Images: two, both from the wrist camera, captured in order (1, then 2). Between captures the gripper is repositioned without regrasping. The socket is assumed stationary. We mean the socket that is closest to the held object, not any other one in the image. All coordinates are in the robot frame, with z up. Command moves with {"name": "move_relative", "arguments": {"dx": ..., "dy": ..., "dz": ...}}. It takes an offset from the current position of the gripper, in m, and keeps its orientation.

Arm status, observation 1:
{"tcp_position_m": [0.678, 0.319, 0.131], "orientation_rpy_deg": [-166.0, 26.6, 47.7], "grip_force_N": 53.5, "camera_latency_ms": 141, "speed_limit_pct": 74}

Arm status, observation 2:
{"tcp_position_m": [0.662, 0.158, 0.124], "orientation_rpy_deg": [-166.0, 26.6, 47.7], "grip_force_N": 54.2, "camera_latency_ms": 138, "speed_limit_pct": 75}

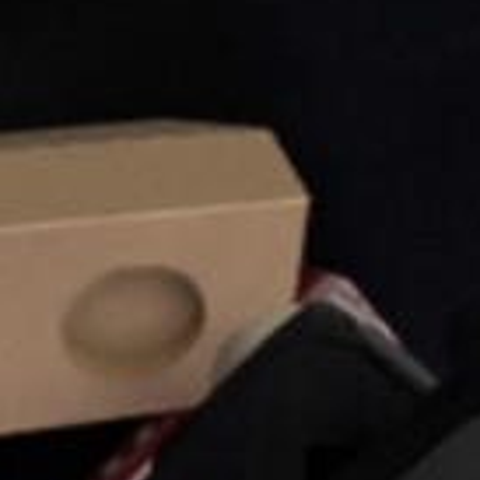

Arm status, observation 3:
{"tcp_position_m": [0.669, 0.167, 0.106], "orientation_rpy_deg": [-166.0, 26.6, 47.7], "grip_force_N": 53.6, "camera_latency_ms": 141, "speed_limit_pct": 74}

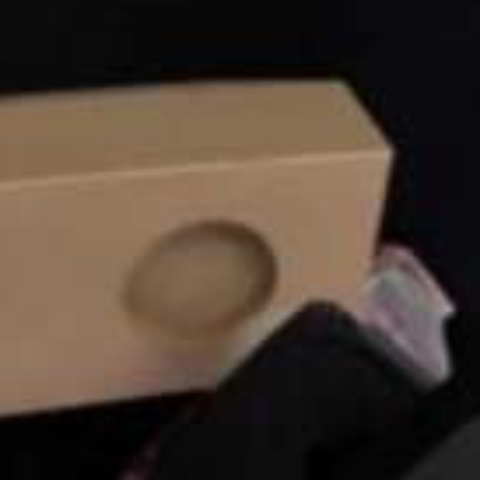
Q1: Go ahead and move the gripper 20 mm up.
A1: {"name": "move_relative", "arguments": {"dx": 0.000, "dy": 0.000, "dz": 0.020}}

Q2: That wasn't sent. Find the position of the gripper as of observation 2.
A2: [0.662, 0.158, 0.124]
